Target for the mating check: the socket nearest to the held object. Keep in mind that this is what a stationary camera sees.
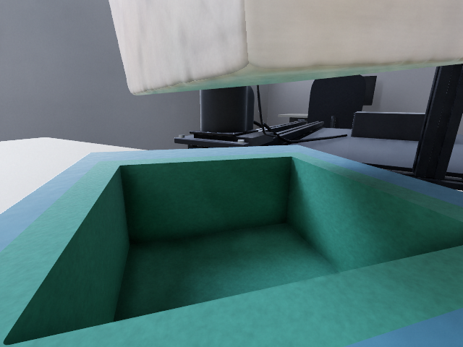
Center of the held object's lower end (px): (282,81)
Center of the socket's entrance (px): (243,188)
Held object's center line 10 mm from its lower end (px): (281,45)
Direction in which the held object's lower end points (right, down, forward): [0.09, 0.94, 0.34]
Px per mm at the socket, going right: 3.2
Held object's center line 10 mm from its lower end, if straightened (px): (284,45)
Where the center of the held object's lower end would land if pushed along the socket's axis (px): (275,179)

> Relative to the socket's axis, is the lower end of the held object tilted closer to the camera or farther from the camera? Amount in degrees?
4° farther

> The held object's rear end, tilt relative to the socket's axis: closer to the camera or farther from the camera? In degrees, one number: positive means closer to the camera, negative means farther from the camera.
4

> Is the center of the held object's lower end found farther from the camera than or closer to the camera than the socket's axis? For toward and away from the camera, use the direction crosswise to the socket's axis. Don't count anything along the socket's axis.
Farther

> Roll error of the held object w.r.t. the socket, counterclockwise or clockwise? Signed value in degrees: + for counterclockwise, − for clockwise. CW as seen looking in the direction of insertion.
14

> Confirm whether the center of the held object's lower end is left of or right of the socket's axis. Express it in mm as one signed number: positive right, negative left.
10.4

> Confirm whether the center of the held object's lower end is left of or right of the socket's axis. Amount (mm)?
10.4 mm right

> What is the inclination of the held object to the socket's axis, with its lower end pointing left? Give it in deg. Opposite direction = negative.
-5

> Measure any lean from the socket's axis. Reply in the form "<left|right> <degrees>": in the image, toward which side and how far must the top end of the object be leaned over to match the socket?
right 5
